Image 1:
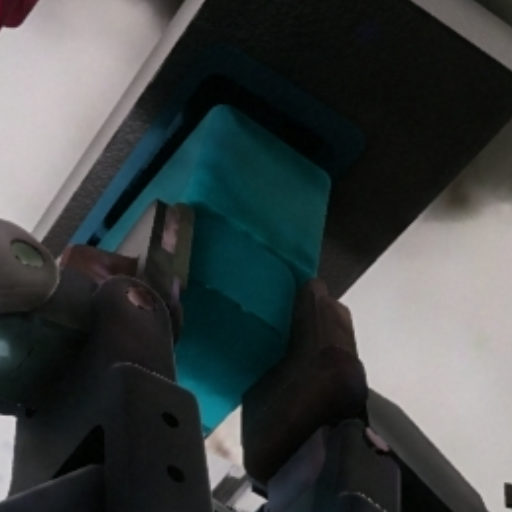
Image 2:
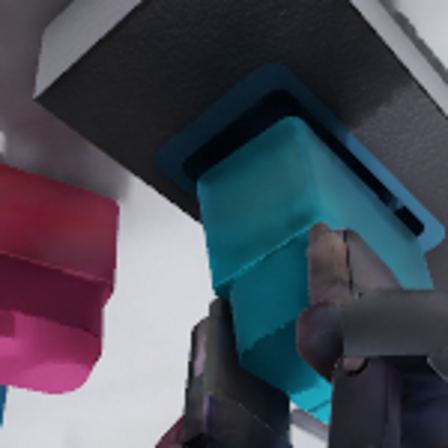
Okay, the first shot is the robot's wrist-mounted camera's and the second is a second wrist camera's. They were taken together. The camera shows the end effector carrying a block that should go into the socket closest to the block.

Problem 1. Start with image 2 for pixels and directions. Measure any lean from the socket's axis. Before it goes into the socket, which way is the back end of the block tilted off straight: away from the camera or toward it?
The back end is tilted 4° away from the camera.
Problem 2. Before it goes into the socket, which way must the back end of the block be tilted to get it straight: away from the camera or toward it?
The back end must be tilted 4° toward the camera.
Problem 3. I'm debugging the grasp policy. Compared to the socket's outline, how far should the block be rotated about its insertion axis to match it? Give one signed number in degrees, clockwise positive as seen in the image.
-3°
